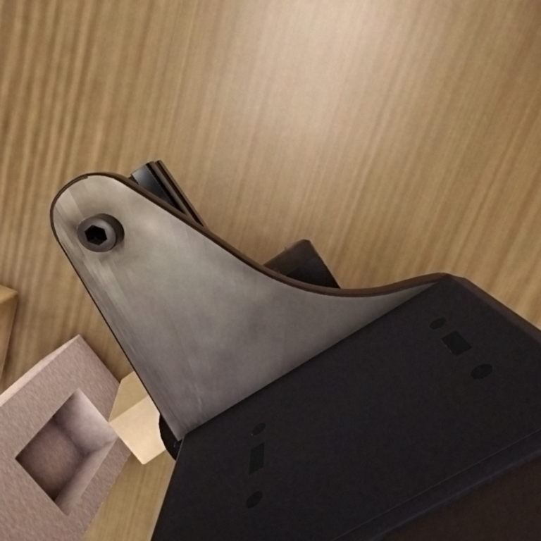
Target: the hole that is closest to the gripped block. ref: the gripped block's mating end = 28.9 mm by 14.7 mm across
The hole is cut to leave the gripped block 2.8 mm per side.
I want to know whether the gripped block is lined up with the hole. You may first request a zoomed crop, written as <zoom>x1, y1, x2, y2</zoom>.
<zoom>0, 300, 240, 540</zoom>
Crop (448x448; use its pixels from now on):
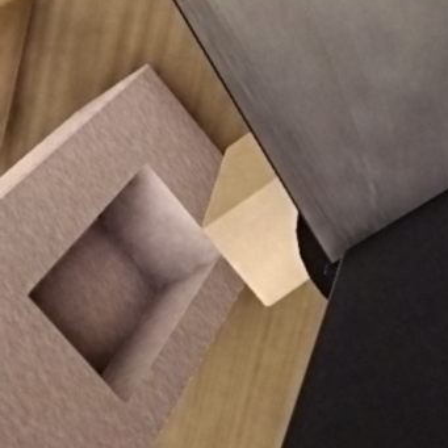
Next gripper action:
Swing the gripped block's tail end 4 degrees down in the image and 16 degrees closer to the camera, pivoting on its leading end. Twist it 3 degrees clockwise, as seen from its tail end. Shift the gripped block 0.20 cm up in the image and 0.26 cm closer to the camera. Then slide it straight in.
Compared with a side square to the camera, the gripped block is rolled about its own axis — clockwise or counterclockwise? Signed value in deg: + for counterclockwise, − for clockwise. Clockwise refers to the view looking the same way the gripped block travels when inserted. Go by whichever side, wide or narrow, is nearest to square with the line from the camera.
18
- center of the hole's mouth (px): [137, 271]
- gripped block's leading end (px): [244, 222]
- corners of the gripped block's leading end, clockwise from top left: [225, 148], [280, 214], [266, 310], [199, 231]
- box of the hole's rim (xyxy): [26, 162, 222, 405]
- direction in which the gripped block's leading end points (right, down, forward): [-0.82, 0.57, -0.04]
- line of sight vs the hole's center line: 49 degrees
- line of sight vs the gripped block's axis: 71 degrees
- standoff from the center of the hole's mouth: 1.83 cm
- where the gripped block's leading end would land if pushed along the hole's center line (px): [154, 276]
